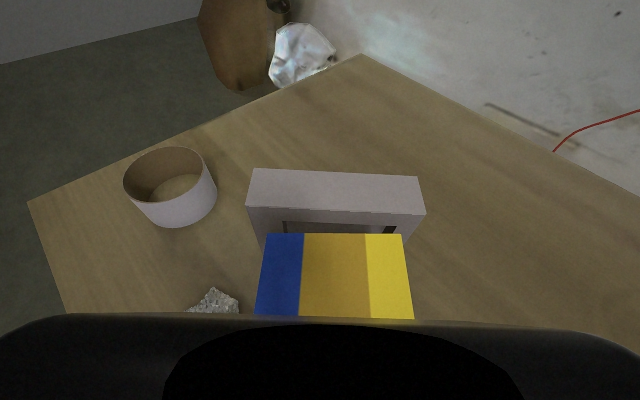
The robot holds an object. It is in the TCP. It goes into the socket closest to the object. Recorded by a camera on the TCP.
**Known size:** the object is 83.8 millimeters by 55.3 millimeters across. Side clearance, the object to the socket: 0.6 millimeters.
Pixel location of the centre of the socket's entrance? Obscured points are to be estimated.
(336, 240)
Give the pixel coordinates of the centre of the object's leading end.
(333, 250)
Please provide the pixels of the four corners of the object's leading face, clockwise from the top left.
(267, 232), (401, 233), (386, 264), (282, 263)
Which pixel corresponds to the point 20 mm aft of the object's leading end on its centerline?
(333, 278)
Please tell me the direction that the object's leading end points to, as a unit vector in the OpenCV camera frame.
[0.04, -0.83, 0.56]
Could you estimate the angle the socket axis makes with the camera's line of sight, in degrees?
64°
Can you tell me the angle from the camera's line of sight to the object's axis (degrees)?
68°
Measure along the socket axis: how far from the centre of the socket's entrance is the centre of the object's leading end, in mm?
18 mm
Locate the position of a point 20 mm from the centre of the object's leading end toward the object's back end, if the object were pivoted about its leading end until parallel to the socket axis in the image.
(333, 278)
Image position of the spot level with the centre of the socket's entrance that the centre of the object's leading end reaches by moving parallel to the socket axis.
(333, 228)
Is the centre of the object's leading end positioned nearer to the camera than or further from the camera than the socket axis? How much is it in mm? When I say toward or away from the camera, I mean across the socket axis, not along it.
Nearer, 21 mm
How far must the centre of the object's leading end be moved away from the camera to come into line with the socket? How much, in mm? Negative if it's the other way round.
21
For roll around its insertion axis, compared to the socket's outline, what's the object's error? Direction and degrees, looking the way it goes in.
Counterclockwise 6°
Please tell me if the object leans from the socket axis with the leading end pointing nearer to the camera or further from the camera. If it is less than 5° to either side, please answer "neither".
neither
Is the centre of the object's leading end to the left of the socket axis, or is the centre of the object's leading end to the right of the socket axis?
Left
